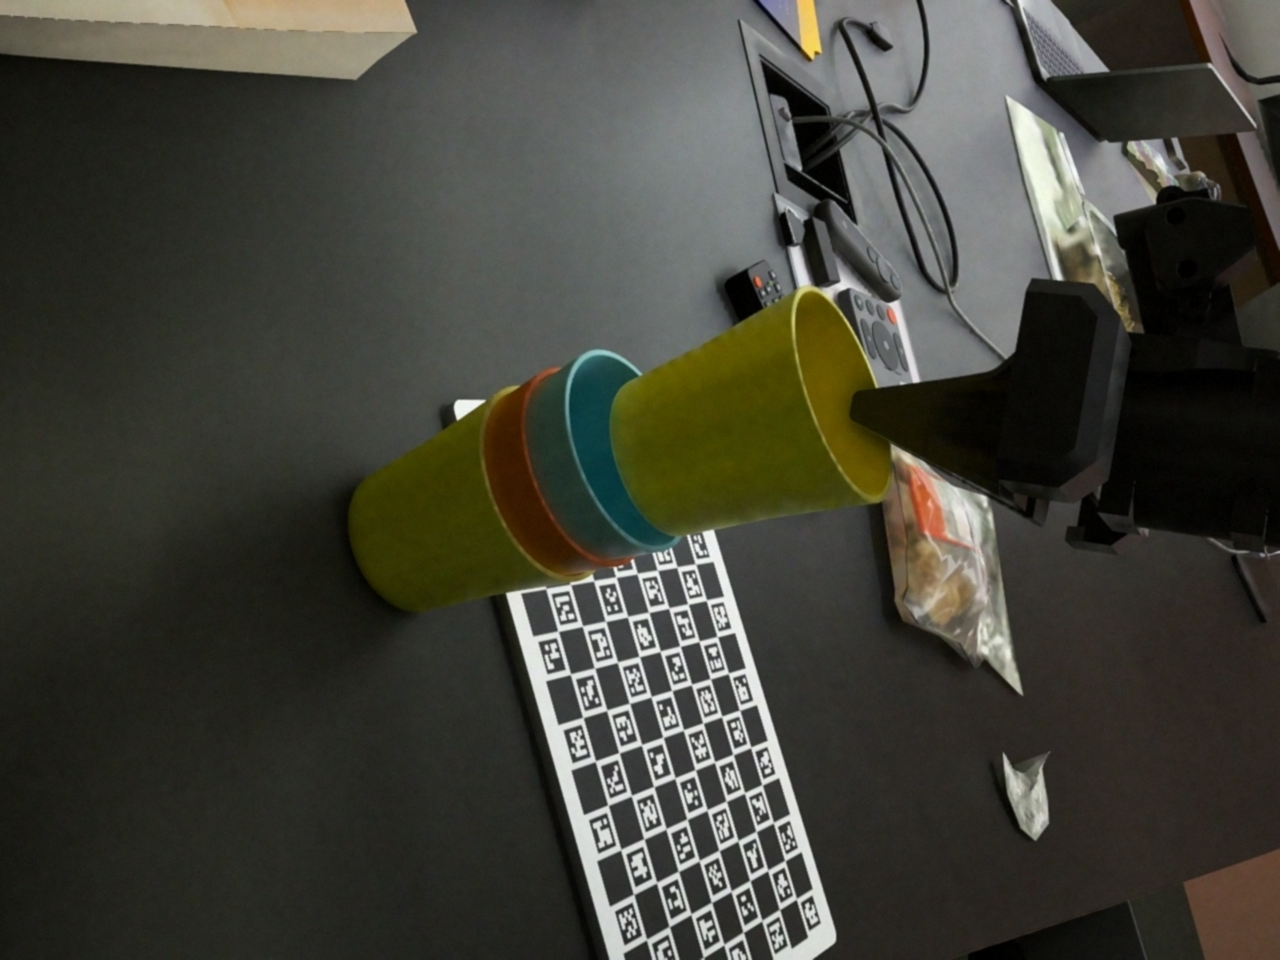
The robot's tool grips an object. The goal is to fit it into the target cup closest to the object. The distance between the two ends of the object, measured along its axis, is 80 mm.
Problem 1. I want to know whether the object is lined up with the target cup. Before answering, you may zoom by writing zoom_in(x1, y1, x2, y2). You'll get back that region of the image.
zoom_in(580, 260, 970, 650)
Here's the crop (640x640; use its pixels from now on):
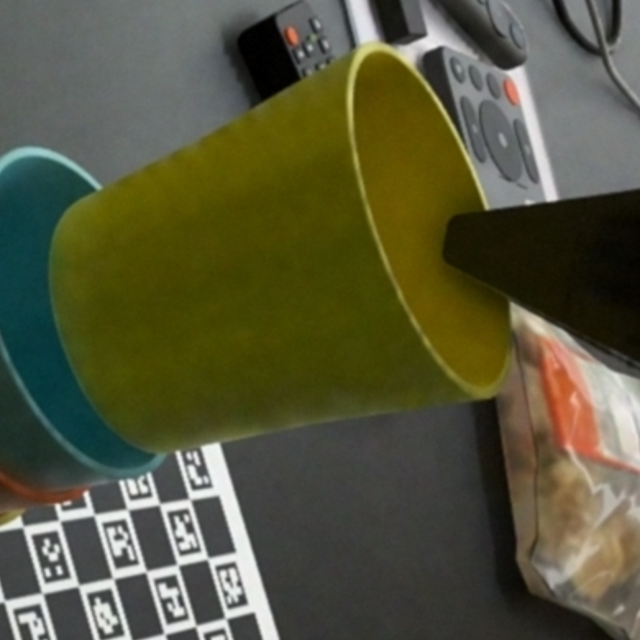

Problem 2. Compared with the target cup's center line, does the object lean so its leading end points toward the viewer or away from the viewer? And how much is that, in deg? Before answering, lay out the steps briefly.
If it were straight, the object would be seen about 61° from end-on
It's seen about 64° from end-on
Its tail end leans 64 - 61 = 3° away from the viewer, so its leading end points toward the viewer
Final answer: 3° toward

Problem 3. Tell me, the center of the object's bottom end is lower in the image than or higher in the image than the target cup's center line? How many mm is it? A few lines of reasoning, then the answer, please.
Leading end at x=111, y=331, target cup at x=84, y=310
Gap along the axis ≈ 3.2 mm
Pushed straight in, it lands at x=100, y=335
Its miss has a component of 29.0 px toward the bottom of the picture
Scale that way ≈ 4.44 px/mm
Offset = 29.0 / 4.44 = 6.5 mm
Final answer: 6.5 mm lower

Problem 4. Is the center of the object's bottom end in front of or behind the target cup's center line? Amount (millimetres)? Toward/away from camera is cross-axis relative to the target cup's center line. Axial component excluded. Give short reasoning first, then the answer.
Leading end at x=111, y=331, target cup at x=84, y=310
Gap along the axis ≈ 3.2 mm
Pushed straight in, it lands at x=100, y=335
Its miss has a component of 6.2 px away from the viewer
Scale that way ≈ 2.19 px/mm
Offset = 6.2 / 2.19 = 2.8 mm
Final answer: 2.8 mm behind
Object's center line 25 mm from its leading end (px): x=208, y=297
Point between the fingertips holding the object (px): x=448, y=246
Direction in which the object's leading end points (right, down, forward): [-0.85, 0.29, 0.44]
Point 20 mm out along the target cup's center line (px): x=157, y=281
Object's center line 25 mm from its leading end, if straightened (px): x=204, y=294
